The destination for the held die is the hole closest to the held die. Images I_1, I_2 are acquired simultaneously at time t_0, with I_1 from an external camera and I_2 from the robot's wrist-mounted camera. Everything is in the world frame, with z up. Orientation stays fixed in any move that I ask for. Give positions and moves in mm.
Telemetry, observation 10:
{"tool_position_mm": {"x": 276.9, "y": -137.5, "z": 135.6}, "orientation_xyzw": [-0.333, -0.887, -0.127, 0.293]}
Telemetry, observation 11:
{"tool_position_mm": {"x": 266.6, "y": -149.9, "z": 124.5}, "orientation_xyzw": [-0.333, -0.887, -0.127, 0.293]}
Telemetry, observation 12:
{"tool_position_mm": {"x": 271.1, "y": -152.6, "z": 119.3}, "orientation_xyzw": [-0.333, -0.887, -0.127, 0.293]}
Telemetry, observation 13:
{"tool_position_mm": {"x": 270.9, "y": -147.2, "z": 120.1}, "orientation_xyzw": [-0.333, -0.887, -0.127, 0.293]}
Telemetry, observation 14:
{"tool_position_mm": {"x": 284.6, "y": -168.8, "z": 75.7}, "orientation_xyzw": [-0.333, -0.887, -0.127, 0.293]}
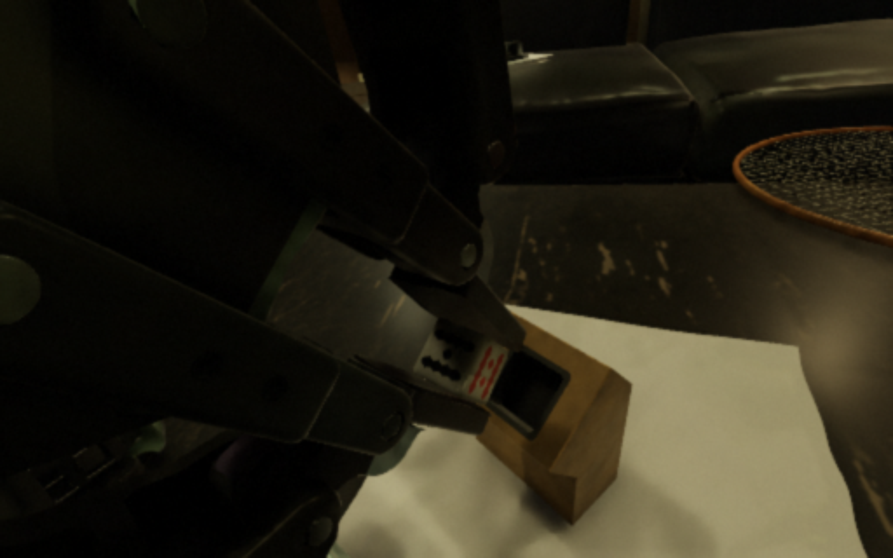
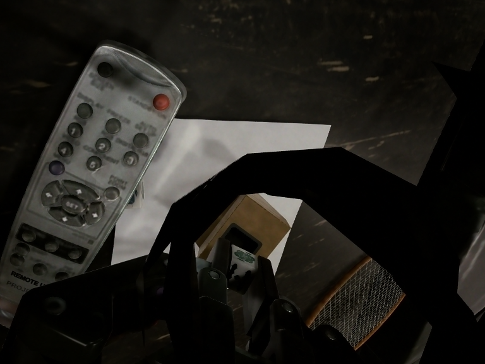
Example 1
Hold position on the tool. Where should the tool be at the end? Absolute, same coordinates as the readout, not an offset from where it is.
{"x": 284.6, "y": -168.8, "z": 75.7}
